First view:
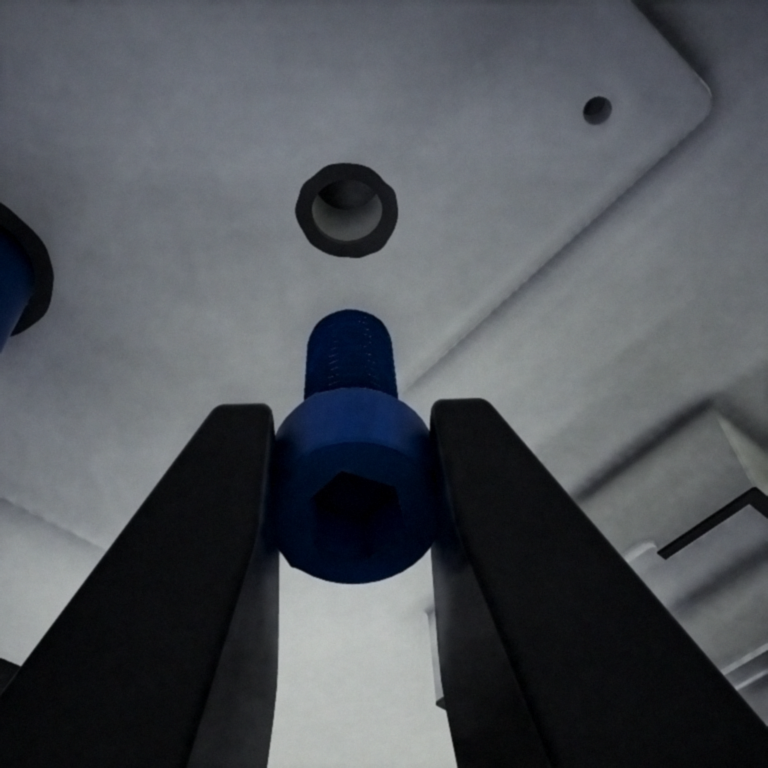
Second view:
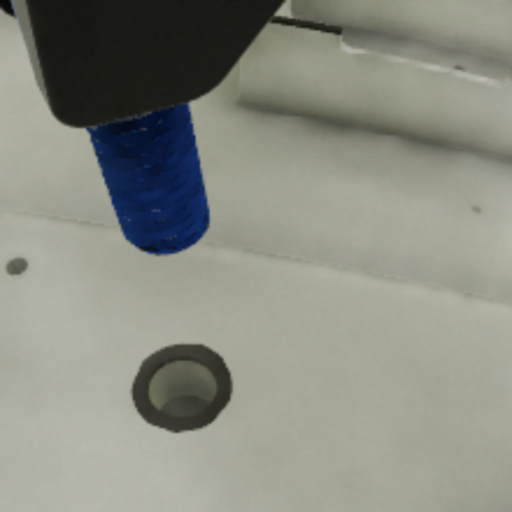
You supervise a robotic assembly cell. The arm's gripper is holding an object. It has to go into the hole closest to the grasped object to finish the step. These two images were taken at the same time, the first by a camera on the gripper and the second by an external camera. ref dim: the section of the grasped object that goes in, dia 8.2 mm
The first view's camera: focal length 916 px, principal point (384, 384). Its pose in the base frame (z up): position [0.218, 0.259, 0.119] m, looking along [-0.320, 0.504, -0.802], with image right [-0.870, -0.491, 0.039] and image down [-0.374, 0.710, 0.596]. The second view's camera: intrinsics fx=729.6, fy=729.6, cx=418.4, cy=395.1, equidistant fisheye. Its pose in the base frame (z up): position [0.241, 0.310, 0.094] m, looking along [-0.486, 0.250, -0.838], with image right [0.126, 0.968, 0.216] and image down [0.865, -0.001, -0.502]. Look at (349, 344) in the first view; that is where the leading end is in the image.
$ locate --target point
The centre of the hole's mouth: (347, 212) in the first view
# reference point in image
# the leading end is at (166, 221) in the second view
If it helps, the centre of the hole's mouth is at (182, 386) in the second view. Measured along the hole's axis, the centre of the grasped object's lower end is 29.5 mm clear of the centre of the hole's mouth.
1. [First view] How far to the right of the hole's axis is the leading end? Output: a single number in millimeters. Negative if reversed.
0
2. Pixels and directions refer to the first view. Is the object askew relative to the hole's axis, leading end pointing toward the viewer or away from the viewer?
away
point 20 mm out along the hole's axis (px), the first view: (348, 295)
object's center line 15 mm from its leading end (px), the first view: (352, 422)
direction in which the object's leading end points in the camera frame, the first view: [-0.05, -0.48, 0.88]
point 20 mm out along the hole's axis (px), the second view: (172, 285)
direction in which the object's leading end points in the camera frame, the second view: [-0.10, 0.44, 0.89]
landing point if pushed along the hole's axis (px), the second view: (181, 386)
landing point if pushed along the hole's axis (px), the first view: (347, 212)
